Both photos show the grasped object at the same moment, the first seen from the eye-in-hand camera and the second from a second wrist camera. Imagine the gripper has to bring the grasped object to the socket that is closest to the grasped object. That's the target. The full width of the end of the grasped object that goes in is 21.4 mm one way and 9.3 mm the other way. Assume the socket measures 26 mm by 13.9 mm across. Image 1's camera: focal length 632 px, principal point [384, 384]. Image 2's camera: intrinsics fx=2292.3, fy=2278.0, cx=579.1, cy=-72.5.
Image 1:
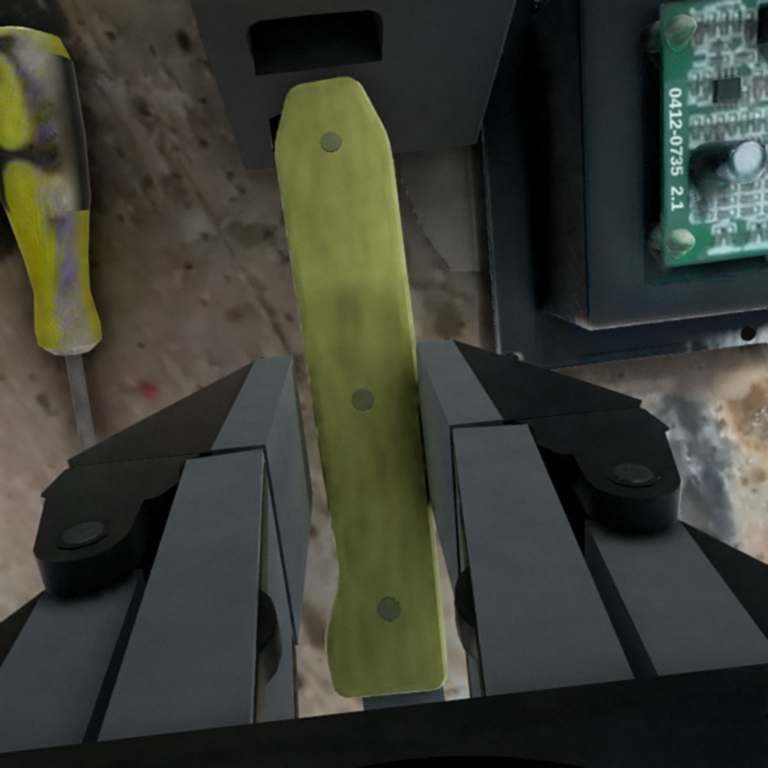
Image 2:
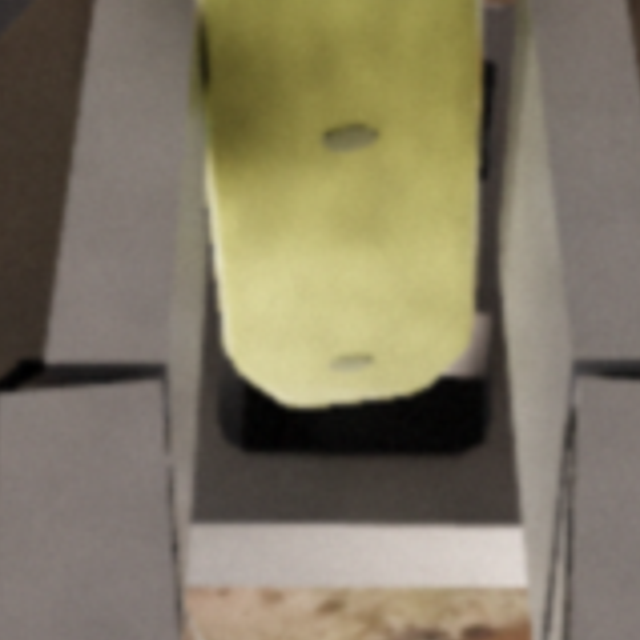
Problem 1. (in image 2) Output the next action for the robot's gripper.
Tilt the grasped object's tail end 7° toward the bottom of the picture, pivoting on its leading end. Twist it 8° clockwise, as seen from its tail end. Then slide it straight in.

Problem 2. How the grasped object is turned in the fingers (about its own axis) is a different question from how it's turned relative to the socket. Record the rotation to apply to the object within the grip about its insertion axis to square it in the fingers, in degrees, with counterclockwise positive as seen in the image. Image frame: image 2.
-6°

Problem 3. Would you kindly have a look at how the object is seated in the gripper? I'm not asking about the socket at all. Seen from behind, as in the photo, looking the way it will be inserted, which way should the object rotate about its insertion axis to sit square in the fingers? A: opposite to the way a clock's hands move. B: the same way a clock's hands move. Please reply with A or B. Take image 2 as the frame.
B
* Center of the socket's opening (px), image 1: [316, 43]
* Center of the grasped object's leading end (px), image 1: [324, 89]
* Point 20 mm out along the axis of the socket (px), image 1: [329, 132]
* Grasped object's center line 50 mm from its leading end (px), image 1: [357, 347]
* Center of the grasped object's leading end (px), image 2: [351, 361]
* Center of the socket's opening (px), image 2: [356, 383]
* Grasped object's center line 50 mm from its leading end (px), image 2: [347, 131]
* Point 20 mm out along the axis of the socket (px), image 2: [351, 337]
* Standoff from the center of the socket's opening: 10.7 mm
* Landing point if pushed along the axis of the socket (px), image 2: [354, 385]
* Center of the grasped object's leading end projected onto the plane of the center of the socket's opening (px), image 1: [317, 42]

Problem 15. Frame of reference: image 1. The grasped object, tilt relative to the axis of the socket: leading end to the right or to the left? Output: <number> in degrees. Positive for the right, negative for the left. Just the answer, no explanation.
+1
